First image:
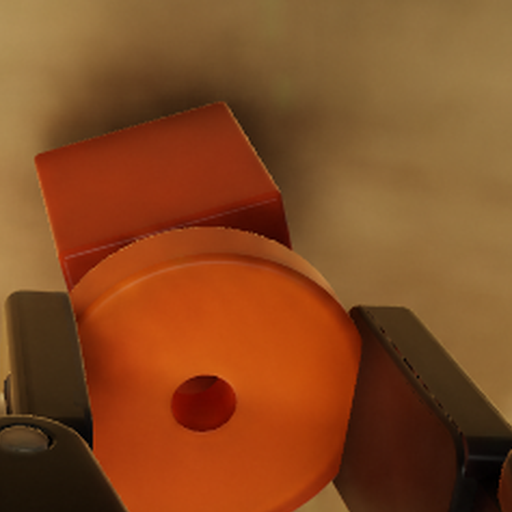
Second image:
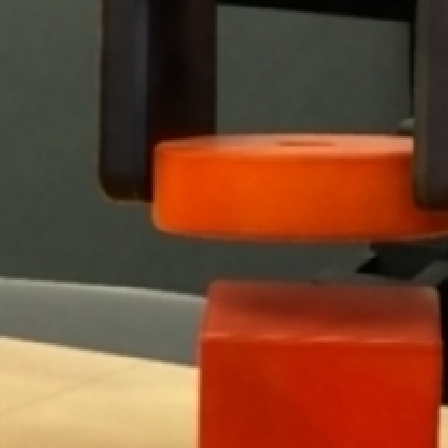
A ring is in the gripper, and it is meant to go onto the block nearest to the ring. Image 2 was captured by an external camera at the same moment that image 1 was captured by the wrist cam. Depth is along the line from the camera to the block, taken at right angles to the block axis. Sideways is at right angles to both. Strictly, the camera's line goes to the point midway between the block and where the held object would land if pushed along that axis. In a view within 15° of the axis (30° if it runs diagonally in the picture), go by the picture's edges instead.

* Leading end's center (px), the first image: (194, 367)
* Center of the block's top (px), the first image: (196, 335)
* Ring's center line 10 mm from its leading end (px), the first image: (207, 405)
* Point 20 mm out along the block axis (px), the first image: (232, 422)
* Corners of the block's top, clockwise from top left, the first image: (56, 257), (284, 191), (327, 407), (117, 463)
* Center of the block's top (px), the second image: (322, 308)
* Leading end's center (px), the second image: (309, 228)
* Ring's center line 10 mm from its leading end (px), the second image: (309, 144)
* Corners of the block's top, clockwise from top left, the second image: (208, 275), (438, 283), (444, 342), (198, 334)
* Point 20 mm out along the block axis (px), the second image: (328, 142)
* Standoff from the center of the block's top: 9.3 mm
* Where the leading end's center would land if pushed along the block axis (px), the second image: (306, 304)
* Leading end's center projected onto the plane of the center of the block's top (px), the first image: (178, 329)
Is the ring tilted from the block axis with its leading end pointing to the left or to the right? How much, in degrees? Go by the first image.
1 deg right
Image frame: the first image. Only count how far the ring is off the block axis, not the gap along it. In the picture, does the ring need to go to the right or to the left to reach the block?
It needs to go to the right.
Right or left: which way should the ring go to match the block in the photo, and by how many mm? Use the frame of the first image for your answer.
Right, 1.7 mm
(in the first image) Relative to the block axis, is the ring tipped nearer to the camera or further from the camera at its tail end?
Nearer
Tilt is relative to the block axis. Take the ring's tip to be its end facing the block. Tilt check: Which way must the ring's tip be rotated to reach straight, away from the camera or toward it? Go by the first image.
The tip must be rotated 7° toward the camera.
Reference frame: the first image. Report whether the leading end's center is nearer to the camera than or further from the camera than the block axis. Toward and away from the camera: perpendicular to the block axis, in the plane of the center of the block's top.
Nearer
